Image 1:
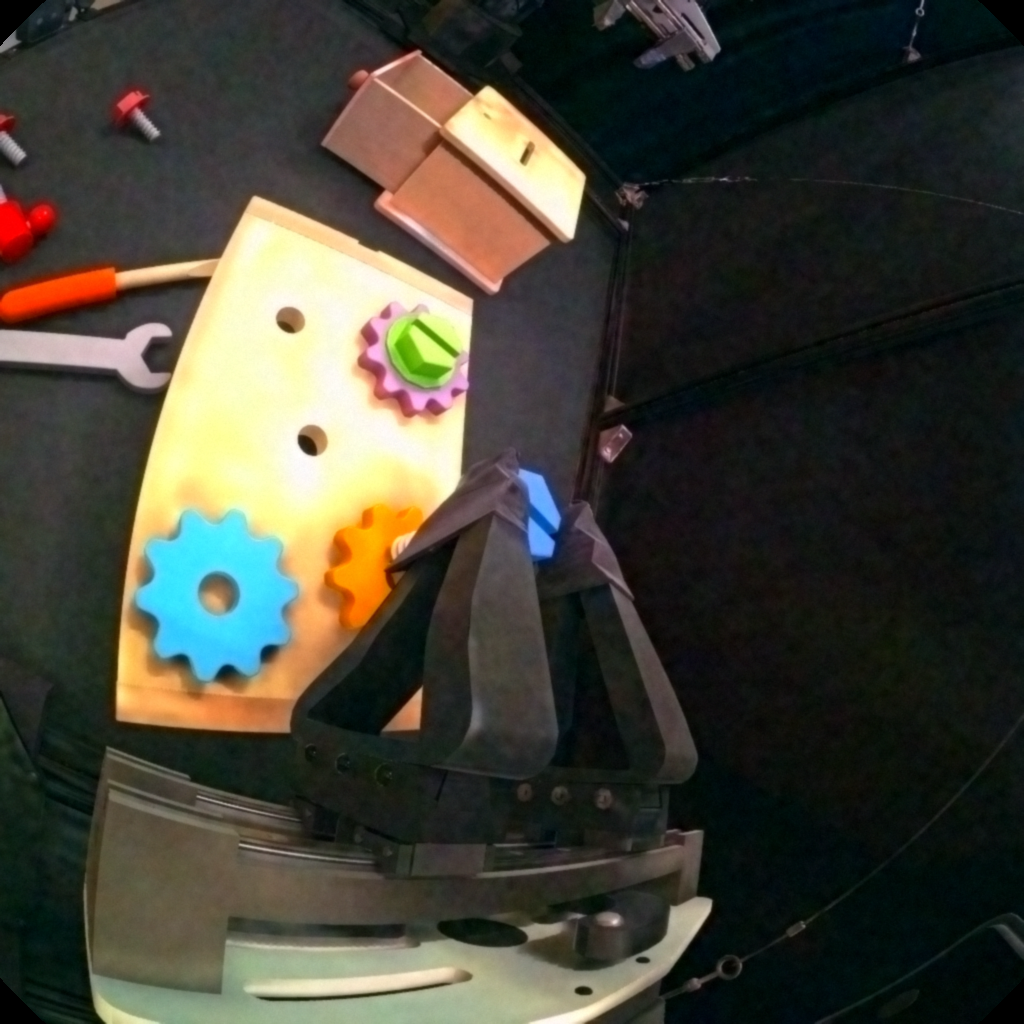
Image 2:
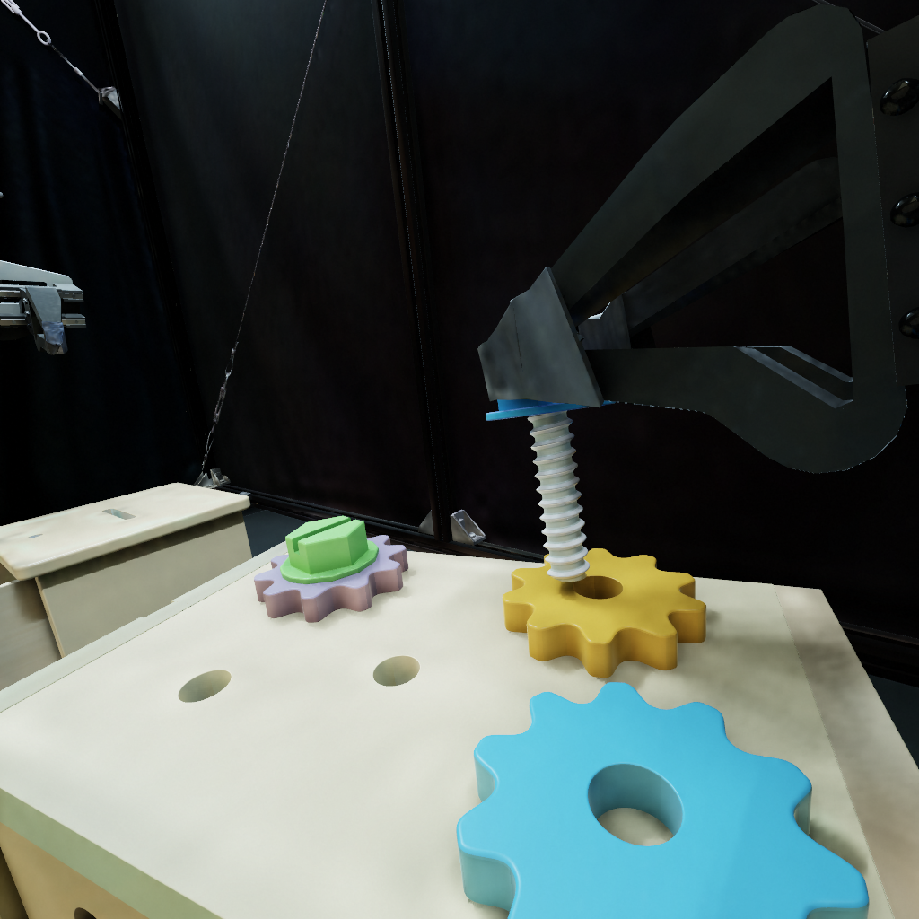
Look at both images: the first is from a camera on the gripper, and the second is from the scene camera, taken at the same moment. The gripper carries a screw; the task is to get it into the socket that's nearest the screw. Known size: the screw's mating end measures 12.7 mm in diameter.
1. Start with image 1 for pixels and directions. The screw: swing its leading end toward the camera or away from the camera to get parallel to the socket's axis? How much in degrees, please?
away, 7 degrees
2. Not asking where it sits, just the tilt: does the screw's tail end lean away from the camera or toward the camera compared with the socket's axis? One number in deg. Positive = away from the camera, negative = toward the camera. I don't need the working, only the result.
7
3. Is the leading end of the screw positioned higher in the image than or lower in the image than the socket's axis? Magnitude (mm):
higher, 8.4 mm
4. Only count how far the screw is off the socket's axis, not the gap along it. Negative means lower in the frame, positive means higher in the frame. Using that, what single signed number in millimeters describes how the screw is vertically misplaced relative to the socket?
+8.4 mm
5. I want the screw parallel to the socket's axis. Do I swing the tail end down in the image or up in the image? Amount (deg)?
down, 3 degrees
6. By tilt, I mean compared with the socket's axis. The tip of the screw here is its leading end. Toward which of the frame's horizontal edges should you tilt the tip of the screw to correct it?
Toward the top edge
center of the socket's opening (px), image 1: [402, 575]
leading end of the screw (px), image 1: [401, 551]
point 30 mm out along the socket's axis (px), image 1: [450, 567]
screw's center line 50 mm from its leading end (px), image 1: [506, 517]
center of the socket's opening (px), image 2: [597, 586]
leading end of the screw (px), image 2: [566, 576]
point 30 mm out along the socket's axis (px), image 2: [592, 484]
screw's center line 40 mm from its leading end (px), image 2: [549, 435]
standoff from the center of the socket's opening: 3.7 mm
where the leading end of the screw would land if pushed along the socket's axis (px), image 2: [567, 588]
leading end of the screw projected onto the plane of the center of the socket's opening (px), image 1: [396, 552]
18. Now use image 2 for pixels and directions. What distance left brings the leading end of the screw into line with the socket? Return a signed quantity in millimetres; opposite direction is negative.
-8.3
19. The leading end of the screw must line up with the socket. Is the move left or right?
right
